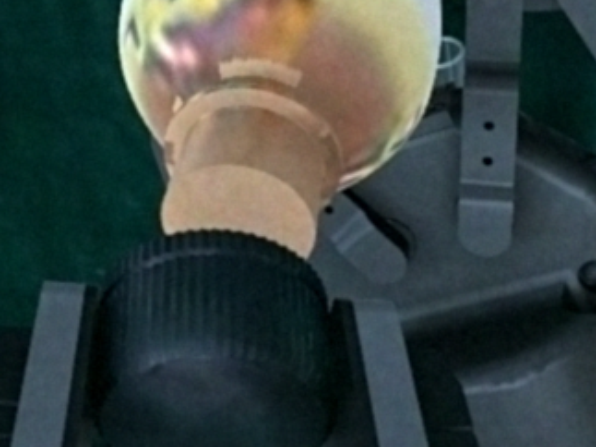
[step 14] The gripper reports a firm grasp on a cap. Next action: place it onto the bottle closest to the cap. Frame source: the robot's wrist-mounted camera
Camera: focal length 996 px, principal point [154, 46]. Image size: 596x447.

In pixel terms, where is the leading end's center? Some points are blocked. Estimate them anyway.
[212, 307]

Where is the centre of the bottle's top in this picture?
[237, 225]

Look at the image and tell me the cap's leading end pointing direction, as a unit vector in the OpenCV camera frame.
[0.04, -0.60, 0.80]

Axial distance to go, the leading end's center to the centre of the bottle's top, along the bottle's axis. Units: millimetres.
27.6 mm

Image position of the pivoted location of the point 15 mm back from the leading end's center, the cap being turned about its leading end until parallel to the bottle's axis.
[190, 403]

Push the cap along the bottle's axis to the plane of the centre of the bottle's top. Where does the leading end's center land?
[242, 170]

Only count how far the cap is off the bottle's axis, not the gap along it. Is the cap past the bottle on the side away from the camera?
No

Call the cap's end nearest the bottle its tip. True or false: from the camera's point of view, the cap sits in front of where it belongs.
True

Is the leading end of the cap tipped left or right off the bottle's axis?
left

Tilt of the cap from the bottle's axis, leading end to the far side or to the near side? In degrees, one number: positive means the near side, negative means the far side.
2
